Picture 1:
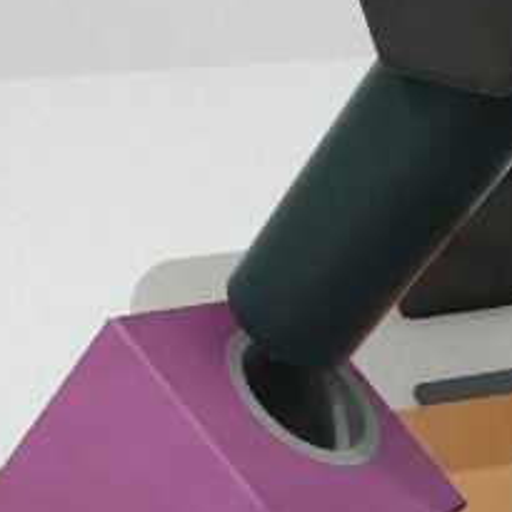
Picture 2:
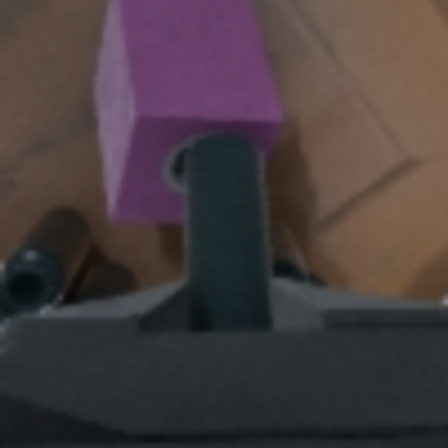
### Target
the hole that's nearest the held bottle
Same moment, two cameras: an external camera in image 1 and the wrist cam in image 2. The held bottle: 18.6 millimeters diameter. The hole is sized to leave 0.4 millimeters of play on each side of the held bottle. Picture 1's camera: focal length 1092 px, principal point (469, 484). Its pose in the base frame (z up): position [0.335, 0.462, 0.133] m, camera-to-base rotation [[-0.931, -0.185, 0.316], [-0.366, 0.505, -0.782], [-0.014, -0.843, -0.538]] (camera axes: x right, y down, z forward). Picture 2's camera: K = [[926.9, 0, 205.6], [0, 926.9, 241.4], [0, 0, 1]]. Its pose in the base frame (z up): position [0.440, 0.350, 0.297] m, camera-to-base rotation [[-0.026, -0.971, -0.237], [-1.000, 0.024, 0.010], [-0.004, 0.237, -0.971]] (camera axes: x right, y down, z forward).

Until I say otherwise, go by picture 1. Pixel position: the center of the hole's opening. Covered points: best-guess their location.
(306, 393)
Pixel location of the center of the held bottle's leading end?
(289, 319)
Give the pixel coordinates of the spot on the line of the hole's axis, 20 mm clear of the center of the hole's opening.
(397, 290)
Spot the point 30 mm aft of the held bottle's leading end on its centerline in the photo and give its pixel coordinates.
(414, 153)
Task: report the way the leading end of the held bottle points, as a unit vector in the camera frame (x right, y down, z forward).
[-0.58, 0.54, 0.61]
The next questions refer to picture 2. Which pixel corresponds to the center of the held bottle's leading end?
(223, 157)
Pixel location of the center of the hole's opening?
(210, 165)
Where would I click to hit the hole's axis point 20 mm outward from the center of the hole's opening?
(223, 228)
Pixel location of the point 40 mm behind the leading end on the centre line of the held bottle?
(229, 295)
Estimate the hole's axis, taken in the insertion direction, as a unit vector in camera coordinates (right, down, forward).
[-0.16, -0.80, 0.58]
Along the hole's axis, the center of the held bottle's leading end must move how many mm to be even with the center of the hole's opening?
5.0 mm
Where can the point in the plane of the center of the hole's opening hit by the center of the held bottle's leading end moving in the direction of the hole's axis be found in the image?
(220, 142)
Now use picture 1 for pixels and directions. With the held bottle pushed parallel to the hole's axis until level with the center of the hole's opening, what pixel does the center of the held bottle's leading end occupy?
(268, 343)
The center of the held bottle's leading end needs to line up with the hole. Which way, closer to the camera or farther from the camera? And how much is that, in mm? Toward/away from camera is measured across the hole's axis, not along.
closer, 3.4 mm
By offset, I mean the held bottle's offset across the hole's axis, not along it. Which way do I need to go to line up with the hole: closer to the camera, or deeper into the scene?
Closer to the camera.
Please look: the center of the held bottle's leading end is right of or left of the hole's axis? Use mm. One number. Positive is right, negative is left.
-7.9
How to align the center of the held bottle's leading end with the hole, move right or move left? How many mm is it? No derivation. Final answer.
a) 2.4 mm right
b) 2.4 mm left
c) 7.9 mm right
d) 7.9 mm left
c
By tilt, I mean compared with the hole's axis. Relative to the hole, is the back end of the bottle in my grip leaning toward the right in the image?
No
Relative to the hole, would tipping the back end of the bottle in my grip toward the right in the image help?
Yes
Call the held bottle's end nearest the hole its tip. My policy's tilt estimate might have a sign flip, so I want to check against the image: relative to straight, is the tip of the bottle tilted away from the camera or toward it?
The tip is tilted away from the camera.
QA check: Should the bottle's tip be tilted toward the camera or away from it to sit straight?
The tip should be tilted 7.8° toward the camera.
